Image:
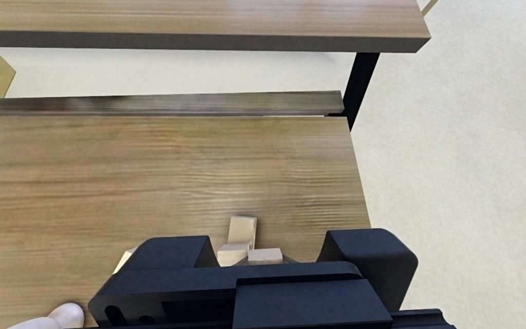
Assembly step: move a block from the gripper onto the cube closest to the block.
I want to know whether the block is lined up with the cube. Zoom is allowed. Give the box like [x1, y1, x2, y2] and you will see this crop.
[160, 149, 340, 329]
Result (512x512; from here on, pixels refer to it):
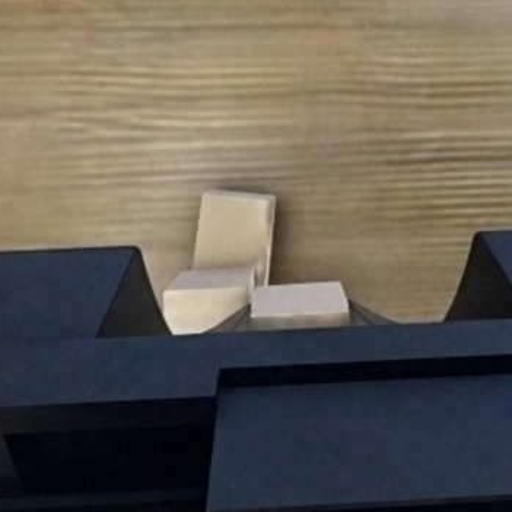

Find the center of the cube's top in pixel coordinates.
[206, 336]

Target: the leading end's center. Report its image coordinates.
[299, 331]

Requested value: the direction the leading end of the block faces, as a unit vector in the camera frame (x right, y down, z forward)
[-0.02, 0.22, 0.98]

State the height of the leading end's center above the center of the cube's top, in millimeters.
1.6 mm

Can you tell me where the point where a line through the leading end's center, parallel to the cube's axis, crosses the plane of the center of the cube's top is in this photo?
[299, 330]

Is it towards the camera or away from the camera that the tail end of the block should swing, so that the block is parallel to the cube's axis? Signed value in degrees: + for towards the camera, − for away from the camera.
2

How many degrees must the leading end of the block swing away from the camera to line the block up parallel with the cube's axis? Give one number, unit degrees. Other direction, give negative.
2

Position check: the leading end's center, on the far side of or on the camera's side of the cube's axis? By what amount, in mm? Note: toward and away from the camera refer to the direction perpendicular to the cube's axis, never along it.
camera's side, 6.2 mm

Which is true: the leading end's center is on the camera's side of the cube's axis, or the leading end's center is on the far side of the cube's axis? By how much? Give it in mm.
camera's side, 6.2 mm
